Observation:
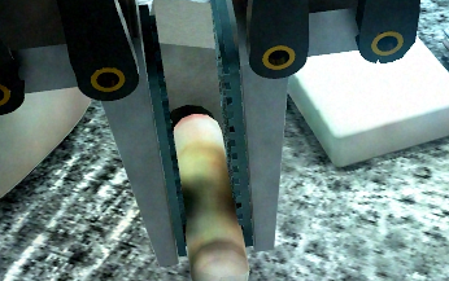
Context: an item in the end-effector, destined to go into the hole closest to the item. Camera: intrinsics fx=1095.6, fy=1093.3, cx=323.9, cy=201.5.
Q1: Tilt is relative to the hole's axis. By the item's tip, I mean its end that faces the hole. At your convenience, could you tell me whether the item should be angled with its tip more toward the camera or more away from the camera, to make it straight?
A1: Toward
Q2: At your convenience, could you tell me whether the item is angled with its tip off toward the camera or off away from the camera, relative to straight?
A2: Away
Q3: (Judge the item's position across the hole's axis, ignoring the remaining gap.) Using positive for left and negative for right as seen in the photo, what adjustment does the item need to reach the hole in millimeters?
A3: +1.6 mm
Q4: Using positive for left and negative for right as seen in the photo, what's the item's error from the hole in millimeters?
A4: -1.6 mm
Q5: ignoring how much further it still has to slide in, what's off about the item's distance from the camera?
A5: it's too close
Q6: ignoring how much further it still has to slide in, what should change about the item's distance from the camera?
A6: make it farther
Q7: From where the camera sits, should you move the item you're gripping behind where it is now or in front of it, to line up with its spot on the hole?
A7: Behind
